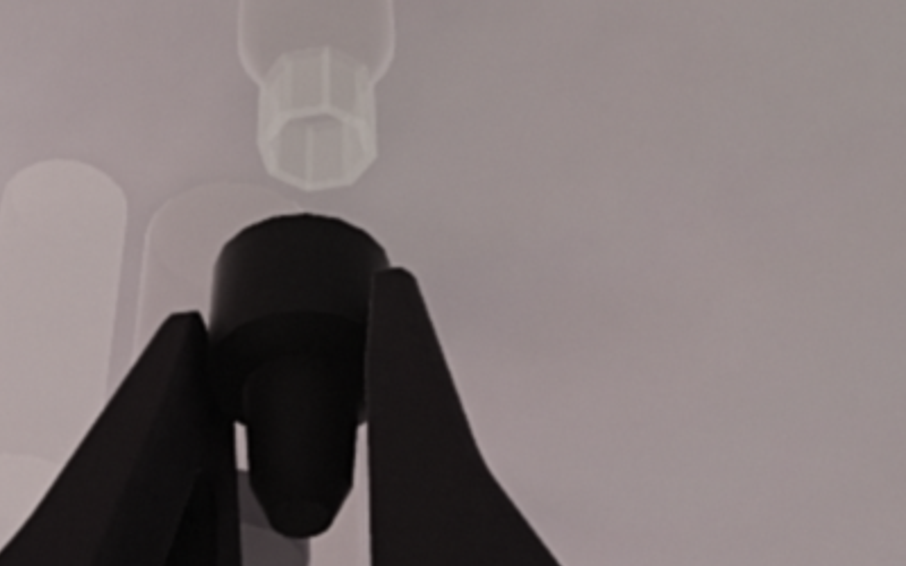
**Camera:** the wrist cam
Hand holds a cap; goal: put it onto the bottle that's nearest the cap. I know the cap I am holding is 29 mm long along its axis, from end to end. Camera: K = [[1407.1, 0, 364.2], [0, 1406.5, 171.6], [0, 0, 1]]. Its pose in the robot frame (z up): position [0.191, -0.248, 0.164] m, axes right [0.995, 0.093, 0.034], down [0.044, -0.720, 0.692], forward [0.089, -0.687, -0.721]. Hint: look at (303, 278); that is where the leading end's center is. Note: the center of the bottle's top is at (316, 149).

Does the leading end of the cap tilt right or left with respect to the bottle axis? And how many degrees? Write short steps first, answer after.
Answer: Leading end at (303, 278)
20 mm back along its center line: (298, 435)
If it were straight, that would be at (303, 442)
The difference has a component of 4.6 px left
At about 10.99 px/mm, that's 4.6 / 10.99 = 0.4 mm
Its back end leans asin(0.4 / 20) = 1° that way, so its leading end points right
So: 1 degree right

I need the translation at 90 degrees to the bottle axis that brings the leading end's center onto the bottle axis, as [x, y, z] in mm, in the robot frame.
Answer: [2.0, -4.6, 0.0]

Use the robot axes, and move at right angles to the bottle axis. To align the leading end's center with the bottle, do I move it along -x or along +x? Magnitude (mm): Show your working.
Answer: Move right ≈ 1.6 mm, along [1.00, 0.07, 0.00]
Move farther from the camera ≈ 4.8 mm, along [0.07, -1.00, 0.00]
x: 1.6 × 1.0 + 4.8 × 0.07 = 1.9 mm
So: 1.9 mm +x

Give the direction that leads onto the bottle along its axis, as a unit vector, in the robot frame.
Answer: [0.00, 0.00, -1.00]

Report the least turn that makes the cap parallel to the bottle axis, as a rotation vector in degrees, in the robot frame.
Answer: [3, 1, 0]

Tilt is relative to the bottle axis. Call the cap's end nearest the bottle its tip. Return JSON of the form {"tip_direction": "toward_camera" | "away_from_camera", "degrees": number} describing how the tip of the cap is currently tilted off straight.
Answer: {"tip_direction": "away_from_camera", "degrees": 3}

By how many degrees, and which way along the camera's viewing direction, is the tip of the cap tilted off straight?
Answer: 3° away from the camera

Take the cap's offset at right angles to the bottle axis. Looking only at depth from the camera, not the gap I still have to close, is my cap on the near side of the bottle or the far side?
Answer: It's on the near side.

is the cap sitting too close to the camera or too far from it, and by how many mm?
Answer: too close to the camera, 4.8 mm

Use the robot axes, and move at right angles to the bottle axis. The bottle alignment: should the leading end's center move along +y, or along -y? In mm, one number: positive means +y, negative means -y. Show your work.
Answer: Move right ≈ 1.6 mm, along [1.00, 0.07, 0.00]
Move farther from the camera ≈ 4.8 mm, along [0.07, -1.00, 0.00]
y: 1.6 × 0.07 + 4.8 × -1.0 = -4.7 mm
So: -4.7
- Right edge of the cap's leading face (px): (393, 279)
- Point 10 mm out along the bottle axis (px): (317, 210)
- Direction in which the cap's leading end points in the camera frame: [-0.01, -0.66, 0.76]
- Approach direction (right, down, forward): [-0.03, -0.69, 0.72]

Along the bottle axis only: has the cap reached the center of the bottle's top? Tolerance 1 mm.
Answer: No
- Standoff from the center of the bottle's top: 24.4 mm
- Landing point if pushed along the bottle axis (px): (302, 119)
